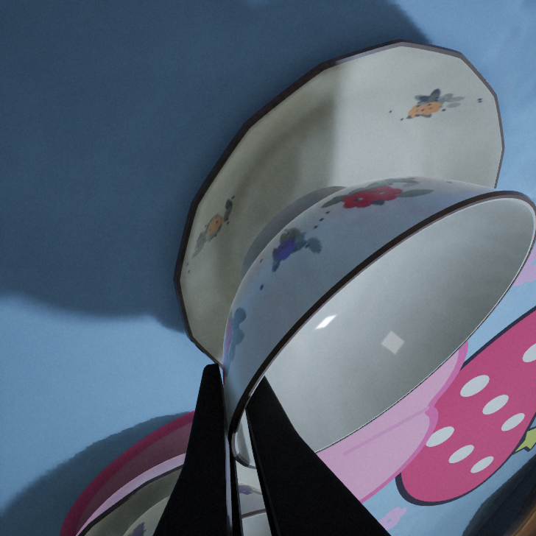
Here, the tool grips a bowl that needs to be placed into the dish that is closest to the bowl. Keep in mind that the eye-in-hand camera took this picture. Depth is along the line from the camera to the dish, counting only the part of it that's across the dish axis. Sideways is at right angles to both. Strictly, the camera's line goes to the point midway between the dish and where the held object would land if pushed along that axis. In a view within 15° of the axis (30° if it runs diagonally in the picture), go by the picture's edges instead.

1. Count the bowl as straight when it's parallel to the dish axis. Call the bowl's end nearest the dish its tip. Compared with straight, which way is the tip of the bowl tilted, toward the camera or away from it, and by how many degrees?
Toward the camera, 11°

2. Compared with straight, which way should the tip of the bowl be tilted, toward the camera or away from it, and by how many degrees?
Away from the camera, 11°

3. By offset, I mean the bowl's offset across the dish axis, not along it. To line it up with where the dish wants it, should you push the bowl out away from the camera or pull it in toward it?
Push out

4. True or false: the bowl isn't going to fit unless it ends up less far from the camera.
False

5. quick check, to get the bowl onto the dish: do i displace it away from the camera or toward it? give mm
away from the camera, 22 mm

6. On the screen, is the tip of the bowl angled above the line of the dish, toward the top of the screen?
Yes

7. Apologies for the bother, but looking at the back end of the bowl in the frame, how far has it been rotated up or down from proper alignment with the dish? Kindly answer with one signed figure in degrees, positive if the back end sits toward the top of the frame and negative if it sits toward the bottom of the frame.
-2°

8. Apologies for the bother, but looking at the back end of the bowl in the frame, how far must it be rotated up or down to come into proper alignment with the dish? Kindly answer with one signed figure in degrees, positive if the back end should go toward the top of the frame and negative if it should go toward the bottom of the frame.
+2°
